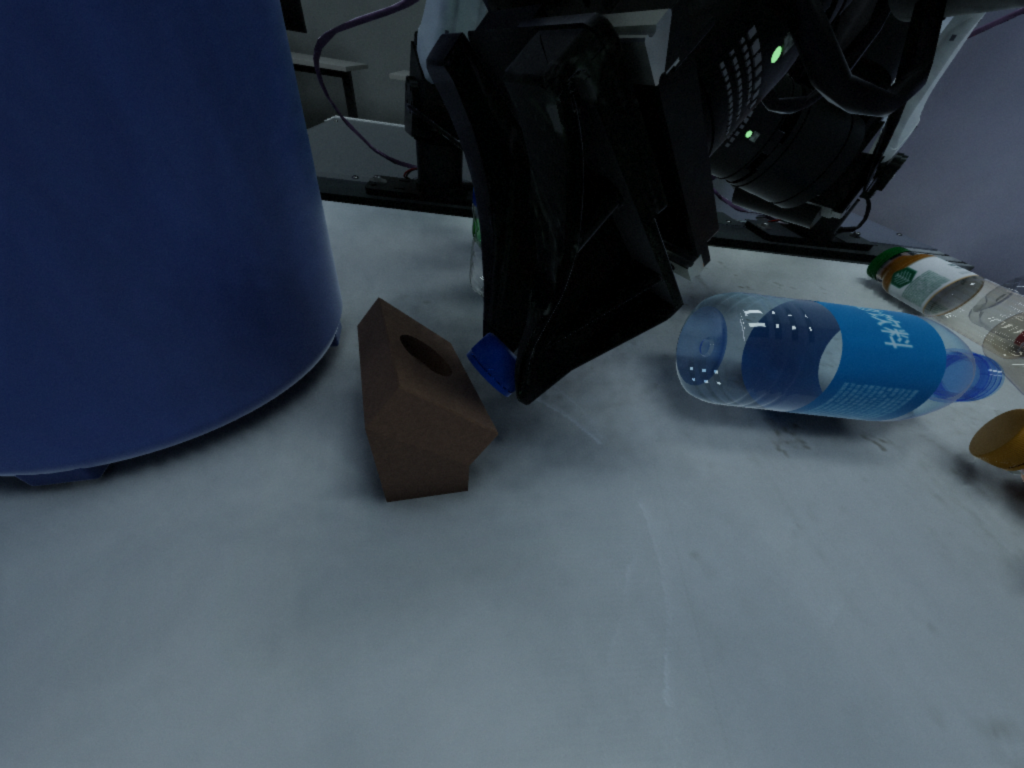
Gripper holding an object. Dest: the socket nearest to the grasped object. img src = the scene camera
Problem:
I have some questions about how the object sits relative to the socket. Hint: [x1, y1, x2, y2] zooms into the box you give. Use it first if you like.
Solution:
[370, 240, 610, 480]
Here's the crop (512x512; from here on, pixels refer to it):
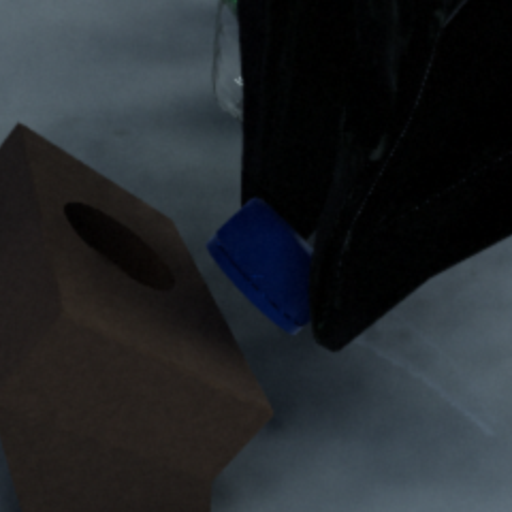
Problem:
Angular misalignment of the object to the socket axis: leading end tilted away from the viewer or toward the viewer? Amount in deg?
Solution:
Toward, 4°
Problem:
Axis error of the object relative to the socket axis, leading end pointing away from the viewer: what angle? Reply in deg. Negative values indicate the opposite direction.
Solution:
-4
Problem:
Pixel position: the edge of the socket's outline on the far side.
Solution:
[137, 235]
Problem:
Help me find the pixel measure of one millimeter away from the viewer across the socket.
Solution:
1.4
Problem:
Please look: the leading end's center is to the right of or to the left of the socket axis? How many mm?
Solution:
Right, 28.4 mm
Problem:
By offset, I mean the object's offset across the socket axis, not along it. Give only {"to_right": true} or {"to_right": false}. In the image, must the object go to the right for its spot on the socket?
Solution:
{"to_right": false}
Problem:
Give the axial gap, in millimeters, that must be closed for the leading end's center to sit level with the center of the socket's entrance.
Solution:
12.3 mm
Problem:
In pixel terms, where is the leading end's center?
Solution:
[251, 288]
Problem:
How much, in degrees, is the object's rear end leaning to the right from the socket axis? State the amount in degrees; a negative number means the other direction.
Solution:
+5
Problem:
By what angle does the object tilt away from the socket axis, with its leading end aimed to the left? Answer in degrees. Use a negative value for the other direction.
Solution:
+5
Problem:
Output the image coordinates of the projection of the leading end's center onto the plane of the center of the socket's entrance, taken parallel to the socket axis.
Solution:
[217, 326]
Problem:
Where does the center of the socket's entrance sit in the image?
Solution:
[121, 246]
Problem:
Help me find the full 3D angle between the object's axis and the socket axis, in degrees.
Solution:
7°
